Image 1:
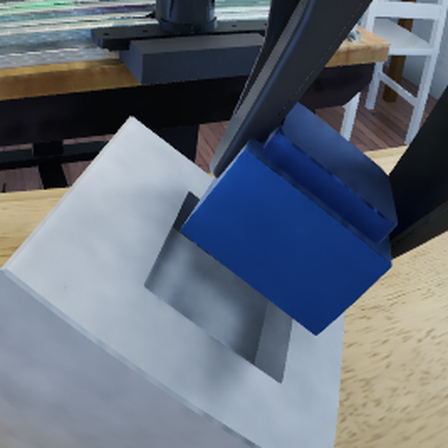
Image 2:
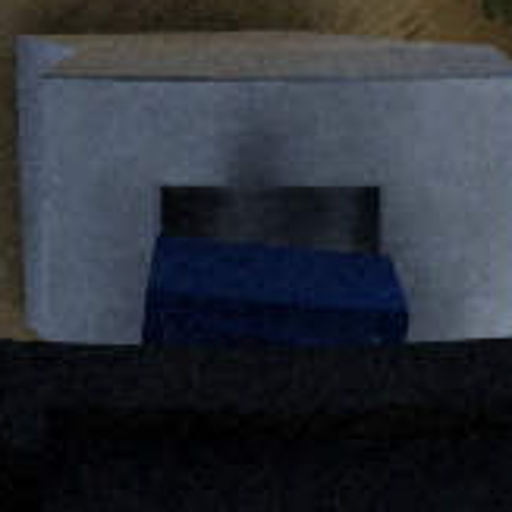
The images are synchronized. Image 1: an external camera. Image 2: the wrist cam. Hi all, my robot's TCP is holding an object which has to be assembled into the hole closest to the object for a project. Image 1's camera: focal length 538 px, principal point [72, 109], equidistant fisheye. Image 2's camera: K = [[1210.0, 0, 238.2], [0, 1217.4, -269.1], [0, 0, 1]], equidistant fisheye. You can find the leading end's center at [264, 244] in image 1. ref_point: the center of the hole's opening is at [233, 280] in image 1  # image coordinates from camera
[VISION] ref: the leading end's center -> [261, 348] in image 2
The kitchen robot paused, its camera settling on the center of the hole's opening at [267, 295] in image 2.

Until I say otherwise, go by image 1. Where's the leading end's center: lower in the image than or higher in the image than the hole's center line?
higher

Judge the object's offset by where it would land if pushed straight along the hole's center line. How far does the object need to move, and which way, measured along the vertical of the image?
1.4 mm toward the bottom

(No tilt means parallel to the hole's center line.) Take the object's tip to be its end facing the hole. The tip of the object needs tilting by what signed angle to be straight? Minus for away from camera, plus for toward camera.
-4°

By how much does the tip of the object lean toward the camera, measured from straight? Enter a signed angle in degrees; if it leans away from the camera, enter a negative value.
4°

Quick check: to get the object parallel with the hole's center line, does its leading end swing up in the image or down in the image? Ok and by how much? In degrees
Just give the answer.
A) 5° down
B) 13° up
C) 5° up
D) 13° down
C

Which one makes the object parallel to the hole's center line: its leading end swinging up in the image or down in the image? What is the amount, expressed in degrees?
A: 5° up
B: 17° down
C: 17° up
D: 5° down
A

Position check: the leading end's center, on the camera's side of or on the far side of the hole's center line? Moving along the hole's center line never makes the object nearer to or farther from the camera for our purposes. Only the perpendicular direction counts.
far side

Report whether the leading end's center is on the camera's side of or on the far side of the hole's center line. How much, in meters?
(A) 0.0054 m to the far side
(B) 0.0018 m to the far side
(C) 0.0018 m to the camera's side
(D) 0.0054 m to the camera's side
A

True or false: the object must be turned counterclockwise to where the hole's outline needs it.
True

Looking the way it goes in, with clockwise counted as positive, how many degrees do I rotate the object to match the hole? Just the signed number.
-7
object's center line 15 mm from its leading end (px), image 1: [312, 190]
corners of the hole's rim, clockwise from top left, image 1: [188, 190], [298, 274], [281, 384], [142, 285]
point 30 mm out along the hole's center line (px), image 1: [340, 183]
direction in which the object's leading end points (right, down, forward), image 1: [-0.45, 0.77, 0.45]
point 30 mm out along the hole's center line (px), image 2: [260, 372]
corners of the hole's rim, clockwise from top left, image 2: [151, 184], [384, 185], [381, 397], [155, 395]
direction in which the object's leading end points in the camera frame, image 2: [0.00, 0.05, 1.00]
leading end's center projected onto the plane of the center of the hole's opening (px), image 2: [263, 330]
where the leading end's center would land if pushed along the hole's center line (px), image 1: [240, 265]
